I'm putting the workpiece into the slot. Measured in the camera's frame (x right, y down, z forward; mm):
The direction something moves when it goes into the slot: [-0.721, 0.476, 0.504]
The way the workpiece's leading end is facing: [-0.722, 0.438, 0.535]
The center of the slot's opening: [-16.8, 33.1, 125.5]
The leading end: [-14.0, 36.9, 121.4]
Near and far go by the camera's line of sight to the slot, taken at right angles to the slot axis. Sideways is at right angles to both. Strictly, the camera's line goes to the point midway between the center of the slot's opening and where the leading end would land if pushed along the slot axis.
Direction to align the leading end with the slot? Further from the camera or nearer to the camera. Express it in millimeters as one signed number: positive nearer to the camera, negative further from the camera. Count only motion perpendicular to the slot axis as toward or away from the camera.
-2

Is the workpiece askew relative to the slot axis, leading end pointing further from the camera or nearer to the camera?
Further

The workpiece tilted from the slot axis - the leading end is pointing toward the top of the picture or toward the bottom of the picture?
Up

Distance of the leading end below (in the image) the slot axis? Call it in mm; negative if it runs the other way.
5
